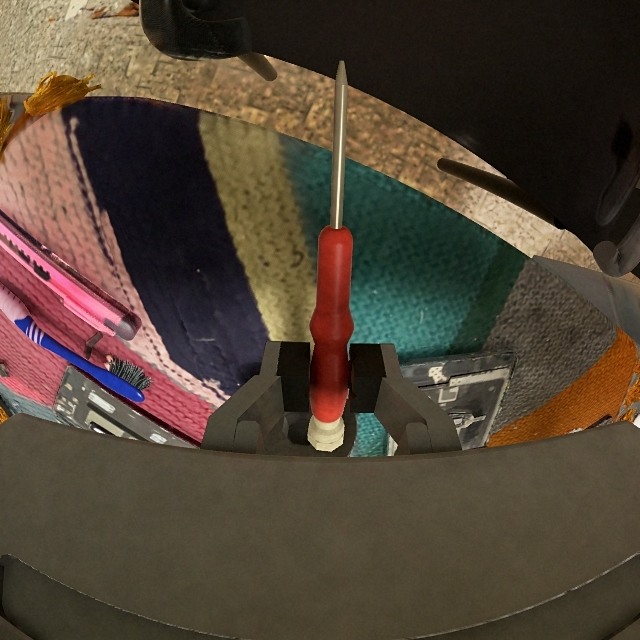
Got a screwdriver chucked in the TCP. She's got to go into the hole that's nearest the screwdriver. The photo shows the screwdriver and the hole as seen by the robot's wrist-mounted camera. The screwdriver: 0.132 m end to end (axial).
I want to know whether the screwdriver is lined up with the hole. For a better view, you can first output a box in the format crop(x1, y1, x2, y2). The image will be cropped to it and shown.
crop(260, 320, 430, 490)
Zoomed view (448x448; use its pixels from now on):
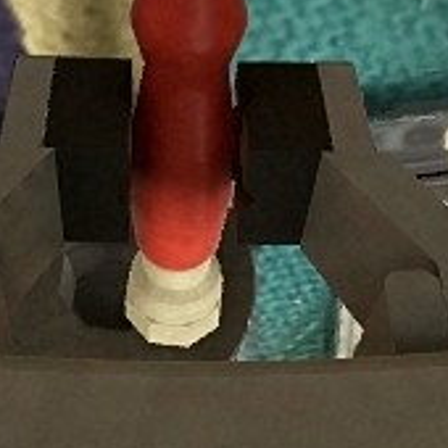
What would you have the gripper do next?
Swing the screwdriver's back end 20° down in the image, pivoting on its leading end. Move the screwdriver 10 mm left and 6 mm up in the image. Then slide it straight in.
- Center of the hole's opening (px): [112, 279]
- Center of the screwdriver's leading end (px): [173, 308]
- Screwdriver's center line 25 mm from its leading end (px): [179, 212]
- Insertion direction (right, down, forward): [0.02, 0.55, 0.84]
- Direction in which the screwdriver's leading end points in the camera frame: [-0.02, 0.81, 0.59]
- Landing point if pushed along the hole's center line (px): [173, 314]
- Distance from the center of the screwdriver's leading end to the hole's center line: 12 mm
